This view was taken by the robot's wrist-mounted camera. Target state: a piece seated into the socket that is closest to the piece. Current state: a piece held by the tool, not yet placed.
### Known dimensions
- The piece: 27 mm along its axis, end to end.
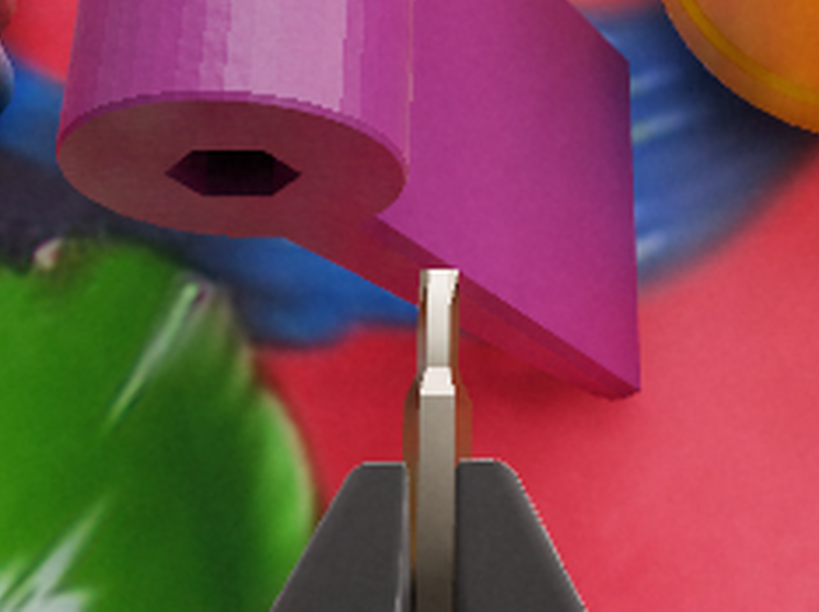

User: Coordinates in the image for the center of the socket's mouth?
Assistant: [232, 174]

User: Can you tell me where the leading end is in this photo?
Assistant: [439, 270]

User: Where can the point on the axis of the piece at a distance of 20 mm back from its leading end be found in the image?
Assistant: [435, 578]

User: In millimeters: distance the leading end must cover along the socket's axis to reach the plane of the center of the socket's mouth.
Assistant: 10.4 mm

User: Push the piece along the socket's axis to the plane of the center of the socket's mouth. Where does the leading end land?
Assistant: [442, 131]

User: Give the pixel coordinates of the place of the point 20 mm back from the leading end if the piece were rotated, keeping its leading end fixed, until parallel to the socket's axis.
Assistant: [431, 576]

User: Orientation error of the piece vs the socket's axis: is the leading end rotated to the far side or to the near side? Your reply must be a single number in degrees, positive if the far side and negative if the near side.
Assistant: -1.2

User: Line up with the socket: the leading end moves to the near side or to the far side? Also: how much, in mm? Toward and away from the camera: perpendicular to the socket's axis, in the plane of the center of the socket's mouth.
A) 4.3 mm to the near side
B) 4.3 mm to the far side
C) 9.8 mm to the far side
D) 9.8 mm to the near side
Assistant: C

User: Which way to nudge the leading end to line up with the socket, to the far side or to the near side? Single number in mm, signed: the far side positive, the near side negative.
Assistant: 9.8
